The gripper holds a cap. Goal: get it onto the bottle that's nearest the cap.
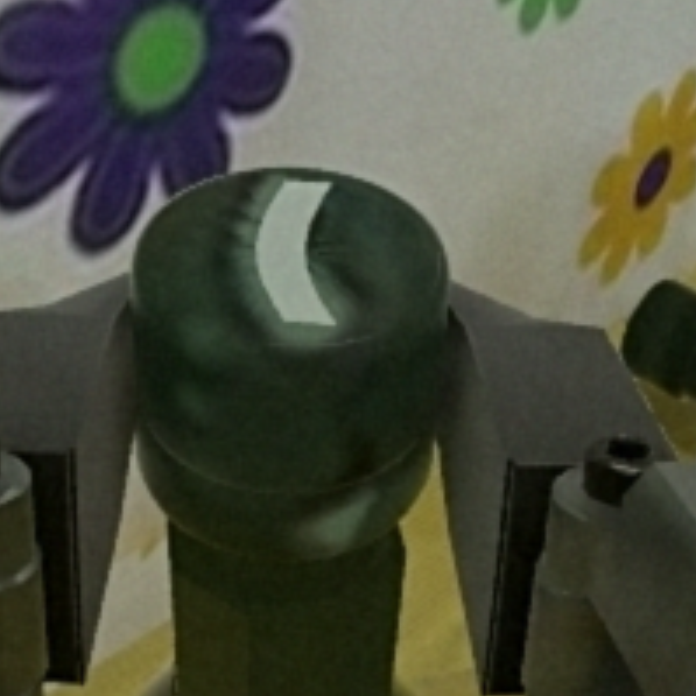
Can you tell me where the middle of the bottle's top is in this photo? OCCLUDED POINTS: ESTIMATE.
(283, 528)
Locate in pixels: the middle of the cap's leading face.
(283, 458)
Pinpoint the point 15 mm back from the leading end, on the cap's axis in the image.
(287, 355)
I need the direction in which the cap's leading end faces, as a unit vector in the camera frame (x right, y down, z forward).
[-0.01, 0.86, 0.51]
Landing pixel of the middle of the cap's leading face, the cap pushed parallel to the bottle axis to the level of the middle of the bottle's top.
(283, 488)
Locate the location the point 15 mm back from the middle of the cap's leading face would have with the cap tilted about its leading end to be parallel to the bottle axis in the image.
(286, 347)
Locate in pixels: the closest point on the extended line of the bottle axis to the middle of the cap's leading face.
(284, 497)
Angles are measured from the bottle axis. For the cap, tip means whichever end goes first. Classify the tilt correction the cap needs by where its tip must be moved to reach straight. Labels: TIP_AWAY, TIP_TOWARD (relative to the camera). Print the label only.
TIP_TOWARD
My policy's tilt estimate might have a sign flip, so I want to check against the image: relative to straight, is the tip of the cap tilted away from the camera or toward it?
The tip is tilted away from the camera.
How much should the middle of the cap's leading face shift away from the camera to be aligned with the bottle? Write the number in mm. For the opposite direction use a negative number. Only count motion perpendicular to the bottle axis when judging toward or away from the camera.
-6.3
